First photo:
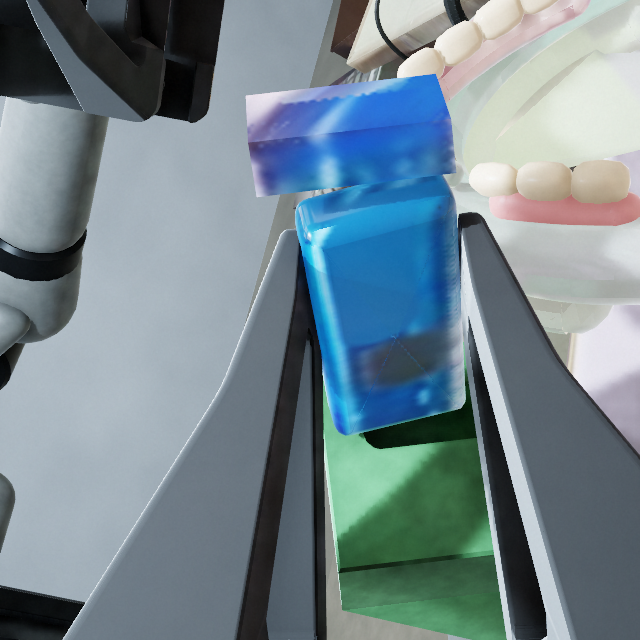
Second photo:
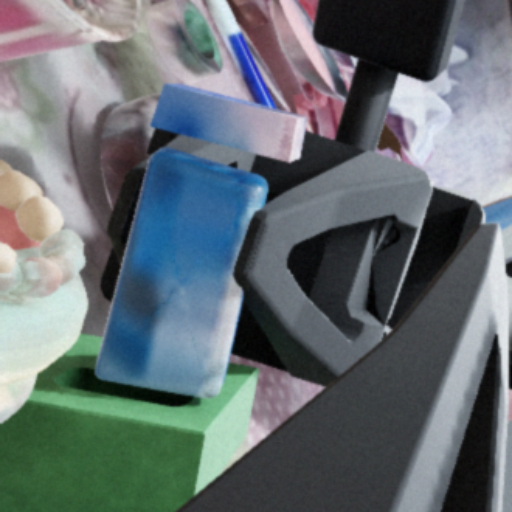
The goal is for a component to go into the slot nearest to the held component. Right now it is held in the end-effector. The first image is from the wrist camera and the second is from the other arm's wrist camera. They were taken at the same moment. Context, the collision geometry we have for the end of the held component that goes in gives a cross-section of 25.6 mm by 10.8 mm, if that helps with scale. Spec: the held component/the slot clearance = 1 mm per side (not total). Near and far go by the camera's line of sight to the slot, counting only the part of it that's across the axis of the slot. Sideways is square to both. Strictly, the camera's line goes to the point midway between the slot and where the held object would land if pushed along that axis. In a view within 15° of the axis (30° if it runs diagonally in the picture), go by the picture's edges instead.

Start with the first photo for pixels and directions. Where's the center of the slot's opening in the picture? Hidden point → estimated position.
[431, 413]

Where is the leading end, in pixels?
[396, 406]

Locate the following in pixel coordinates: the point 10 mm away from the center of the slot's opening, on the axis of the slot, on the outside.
[435, 383]

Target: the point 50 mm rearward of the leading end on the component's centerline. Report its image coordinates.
[394, 211]

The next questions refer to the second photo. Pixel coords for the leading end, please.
[159, 386]

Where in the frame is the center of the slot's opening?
[127, 386]

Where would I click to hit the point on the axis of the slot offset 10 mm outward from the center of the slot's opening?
[134, 344]

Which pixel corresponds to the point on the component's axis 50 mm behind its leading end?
[201, 165]

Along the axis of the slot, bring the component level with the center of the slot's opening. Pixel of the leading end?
[157, 394]

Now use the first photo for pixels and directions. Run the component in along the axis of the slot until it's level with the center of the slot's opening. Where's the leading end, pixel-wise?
[395, 411]

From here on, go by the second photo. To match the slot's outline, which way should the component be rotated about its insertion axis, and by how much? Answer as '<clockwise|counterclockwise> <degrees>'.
clockwise 7

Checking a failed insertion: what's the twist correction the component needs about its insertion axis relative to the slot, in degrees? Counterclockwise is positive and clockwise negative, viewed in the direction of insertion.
-7°

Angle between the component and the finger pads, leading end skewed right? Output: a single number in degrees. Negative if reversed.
4

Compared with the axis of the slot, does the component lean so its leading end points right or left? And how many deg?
left, 1°

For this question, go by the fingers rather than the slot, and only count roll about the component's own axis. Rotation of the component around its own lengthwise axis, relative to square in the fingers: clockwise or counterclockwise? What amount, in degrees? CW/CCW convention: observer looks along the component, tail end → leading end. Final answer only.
counterclockwise, 13°

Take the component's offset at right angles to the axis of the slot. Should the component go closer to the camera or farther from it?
Farther

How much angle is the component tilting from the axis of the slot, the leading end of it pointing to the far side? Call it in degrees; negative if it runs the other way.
1

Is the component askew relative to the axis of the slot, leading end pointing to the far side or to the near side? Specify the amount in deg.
far side, 1°

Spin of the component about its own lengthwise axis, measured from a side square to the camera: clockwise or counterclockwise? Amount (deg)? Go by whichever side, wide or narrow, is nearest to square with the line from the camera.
clockwise, 8°

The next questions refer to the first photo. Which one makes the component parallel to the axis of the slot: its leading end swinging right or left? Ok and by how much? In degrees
left, 1°

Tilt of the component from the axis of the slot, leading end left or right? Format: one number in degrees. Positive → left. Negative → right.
-1
